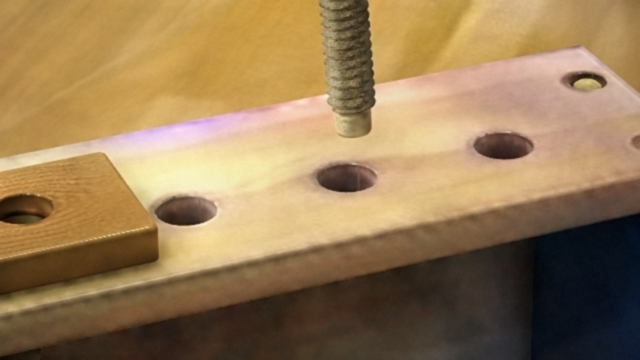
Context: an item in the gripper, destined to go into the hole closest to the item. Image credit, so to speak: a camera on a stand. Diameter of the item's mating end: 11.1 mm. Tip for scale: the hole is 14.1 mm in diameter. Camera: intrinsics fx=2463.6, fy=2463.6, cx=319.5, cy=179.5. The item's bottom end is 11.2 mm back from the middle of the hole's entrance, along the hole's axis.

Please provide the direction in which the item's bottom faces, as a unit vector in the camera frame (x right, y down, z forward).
[0.08, 0.90, 0.43]
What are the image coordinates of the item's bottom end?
(354, 131)
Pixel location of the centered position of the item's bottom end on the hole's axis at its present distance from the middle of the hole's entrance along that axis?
(346, 135)
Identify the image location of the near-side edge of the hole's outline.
(347, 191)
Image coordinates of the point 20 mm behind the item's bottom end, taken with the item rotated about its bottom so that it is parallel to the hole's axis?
(353, 54)
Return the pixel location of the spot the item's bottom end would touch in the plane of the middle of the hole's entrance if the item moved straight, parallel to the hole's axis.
(354, 174)
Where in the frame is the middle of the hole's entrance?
(347, 177)
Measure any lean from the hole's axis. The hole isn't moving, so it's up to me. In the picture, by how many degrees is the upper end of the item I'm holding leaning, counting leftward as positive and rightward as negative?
3.5°
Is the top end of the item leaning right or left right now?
Left
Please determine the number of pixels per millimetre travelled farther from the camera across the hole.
2.0
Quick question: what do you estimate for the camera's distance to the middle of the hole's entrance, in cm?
58.0 cm
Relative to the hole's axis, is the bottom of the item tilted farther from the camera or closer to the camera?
Closer
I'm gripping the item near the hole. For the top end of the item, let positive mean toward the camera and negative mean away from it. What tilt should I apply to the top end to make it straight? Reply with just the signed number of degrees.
3.0
